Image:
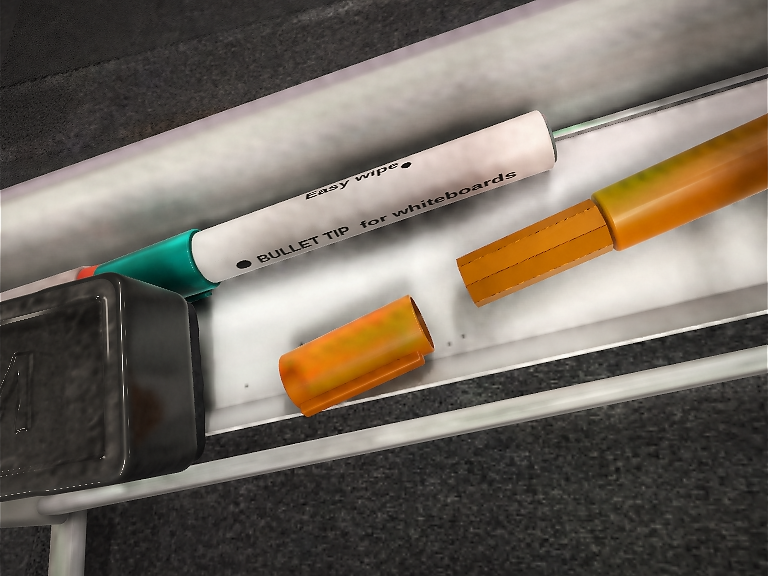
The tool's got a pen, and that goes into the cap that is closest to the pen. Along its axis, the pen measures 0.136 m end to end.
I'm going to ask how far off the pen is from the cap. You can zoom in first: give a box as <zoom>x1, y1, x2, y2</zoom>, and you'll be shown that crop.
<zoom>340, 210, 630, 500</zoom>
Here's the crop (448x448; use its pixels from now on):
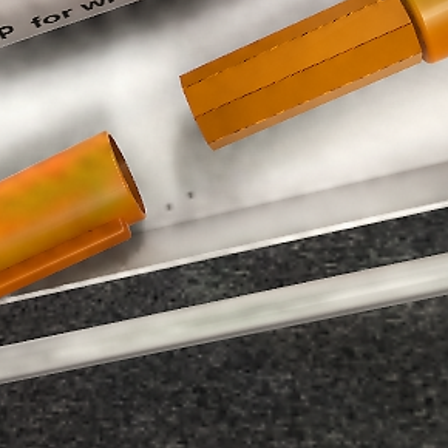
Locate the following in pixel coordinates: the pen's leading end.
(196, 113)
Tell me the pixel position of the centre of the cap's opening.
(126, 173)
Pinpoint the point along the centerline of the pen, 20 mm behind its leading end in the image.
(310, 63)
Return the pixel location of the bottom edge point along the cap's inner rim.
(145, 214)
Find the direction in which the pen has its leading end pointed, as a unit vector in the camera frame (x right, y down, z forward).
[-0.89, 0.40, 0.23]
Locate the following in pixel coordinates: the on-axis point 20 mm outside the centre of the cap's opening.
(237, 123)
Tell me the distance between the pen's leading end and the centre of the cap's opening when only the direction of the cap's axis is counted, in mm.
14.7
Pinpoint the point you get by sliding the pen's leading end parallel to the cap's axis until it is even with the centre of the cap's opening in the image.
(116, 149)
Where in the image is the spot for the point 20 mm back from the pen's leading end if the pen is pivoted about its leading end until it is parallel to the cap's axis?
(308, 62)
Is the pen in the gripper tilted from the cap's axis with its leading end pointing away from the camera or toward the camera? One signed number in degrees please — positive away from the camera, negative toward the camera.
6
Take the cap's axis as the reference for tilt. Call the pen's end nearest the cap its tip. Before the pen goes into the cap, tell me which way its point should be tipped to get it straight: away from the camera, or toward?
Toward
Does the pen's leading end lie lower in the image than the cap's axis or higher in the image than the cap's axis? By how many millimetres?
4.4 mm higher
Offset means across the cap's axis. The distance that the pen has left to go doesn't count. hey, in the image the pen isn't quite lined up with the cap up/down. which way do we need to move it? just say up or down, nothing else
down
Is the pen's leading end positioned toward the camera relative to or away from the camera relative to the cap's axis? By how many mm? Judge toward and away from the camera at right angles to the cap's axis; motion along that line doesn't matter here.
Can't tell exactly from this view: probably between 4.0 mm toward and 8.0 mm away. A closer look or another angle would help.
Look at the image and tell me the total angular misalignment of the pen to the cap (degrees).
6
